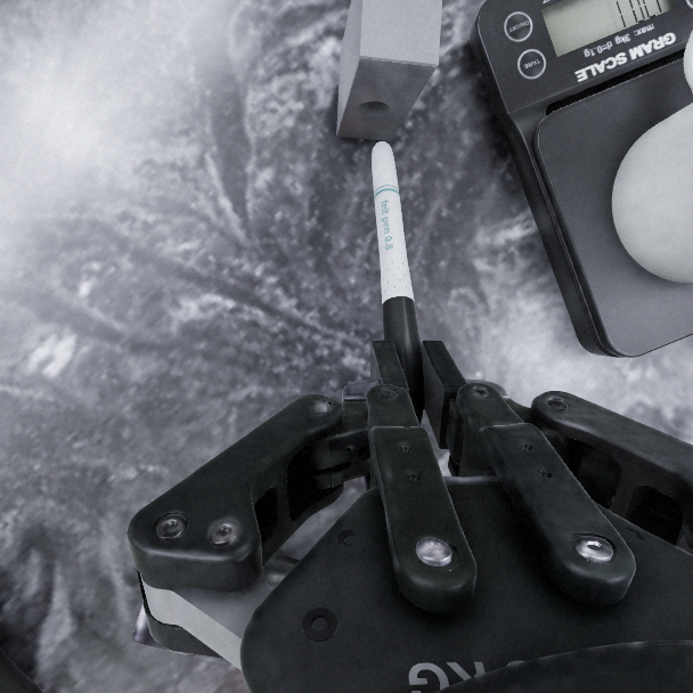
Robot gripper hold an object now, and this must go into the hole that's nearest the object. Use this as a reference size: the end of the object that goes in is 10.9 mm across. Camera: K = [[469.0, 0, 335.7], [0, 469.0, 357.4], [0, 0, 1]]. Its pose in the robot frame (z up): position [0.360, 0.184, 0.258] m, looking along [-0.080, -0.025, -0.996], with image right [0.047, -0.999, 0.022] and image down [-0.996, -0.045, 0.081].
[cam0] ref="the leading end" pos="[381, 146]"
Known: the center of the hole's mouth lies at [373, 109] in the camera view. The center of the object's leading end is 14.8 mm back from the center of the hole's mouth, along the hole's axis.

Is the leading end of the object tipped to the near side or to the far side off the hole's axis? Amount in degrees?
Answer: Far side, 30°
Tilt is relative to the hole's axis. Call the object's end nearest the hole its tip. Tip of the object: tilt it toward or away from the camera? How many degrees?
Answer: Toward, 30°
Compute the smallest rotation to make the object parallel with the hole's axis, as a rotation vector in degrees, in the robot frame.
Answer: [0, -30, -4]
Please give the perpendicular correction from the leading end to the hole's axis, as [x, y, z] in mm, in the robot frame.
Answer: [0.0, 4.6, 3.6]
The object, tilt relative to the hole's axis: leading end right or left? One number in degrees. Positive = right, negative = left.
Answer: -6
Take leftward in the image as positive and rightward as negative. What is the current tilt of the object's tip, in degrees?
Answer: 6°
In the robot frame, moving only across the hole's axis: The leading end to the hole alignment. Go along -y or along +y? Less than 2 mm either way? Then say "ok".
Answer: +y
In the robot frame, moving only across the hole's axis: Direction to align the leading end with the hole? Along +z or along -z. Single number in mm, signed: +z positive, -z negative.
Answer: 3.6
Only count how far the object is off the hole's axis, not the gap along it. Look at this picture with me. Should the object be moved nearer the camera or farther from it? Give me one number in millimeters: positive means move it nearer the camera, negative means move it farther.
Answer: +3.9 mm
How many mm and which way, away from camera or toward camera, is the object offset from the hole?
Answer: 3.9 mm away from the camera.
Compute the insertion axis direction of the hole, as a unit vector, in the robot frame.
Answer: [1.00, 0.00, 0.00]
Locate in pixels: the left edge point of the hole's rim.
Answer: [357, 108]
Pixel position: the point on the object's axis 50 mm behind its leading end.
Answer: [390, 230]
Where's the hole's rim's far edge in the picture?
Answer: [373, 116]
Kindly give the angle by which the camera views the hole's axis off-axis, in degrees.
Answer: 67°
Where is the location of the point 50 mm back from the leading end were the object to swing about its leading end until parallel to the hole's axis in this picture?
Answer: [375, 255]
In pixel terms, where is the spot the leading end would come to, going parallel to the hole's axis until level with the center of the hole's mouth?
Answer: [383, 113]
